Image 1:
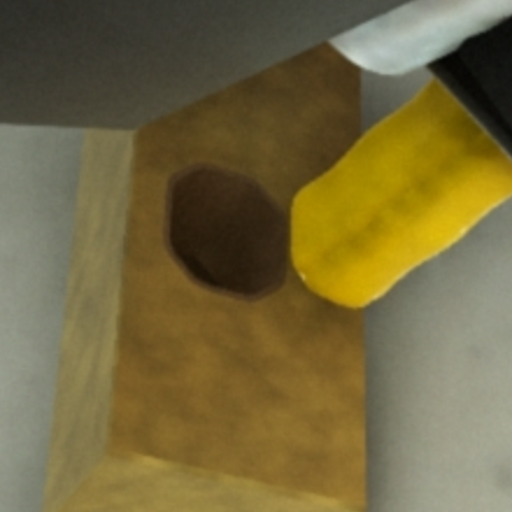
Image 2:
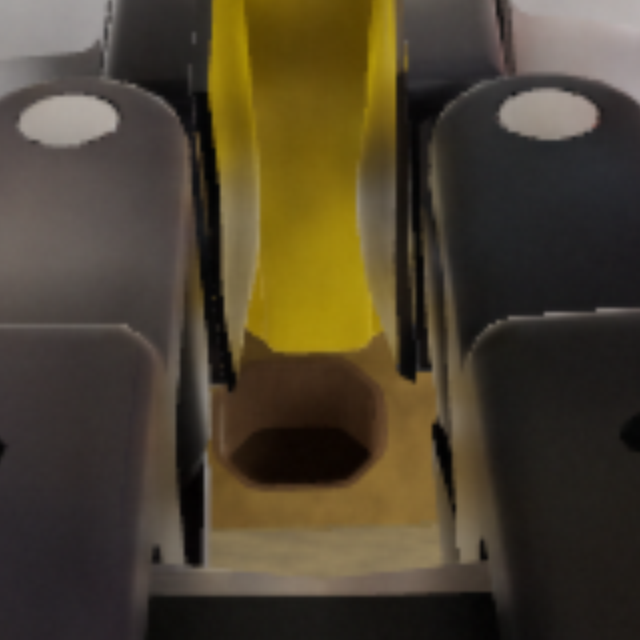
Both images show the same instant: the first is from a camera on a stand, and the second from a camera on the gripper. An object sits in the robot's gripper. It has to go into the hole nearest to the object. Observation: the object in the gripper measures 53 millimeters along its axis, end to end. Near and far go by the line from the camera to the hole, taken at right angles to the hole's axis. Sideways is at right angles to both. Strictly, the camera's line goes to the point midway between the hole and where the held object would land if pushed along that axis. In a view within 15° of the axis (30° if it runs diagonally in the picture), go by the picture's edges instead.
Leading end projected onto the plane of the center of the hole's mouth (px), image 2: [317, 331]
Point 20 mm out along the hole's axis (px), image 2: [295, 322]
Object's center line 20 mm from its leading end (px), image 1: [457, 149]
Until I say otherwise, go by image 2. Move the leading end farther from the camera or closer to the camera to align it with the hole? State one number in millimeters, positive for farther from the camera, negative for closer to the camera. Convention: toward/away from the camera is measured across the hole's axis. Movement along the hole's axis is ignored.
-9
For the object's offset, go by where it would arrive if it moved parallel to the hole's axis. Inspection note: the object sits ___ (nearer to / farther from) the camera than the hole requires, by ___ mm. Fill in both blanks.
Farther from, 9 mm
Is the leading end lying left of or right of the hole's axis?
Right
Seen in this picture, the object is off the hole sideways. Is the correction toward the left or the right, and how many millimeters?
Toward the left, 2 mm
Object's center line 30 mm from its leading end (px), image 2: [308, 87]
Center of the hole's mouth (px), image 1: [226, 230]
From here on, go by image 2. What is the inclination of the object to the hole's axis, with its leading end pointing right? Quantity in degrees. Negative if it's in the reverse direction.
1
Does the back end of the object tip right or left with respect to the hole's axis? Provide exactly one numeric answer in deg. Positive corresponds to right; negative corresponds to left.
-1
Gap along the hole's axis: 3 mm
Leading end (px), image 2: [317, 315]
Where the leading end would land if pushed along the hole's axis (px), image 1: [309, 273]
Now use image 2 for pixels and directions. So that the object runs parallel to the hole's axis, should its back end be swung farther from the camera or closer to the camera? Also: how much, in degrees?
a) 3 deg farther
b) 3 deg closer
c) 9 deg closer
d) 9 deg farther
c
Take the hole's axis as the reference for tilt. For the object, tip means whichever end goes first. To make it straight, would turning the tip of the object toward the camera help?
No
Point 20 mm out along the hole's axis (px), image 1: [321, 109]
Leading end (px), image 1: [324, 256]
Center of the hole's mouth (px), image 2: [298, 423]
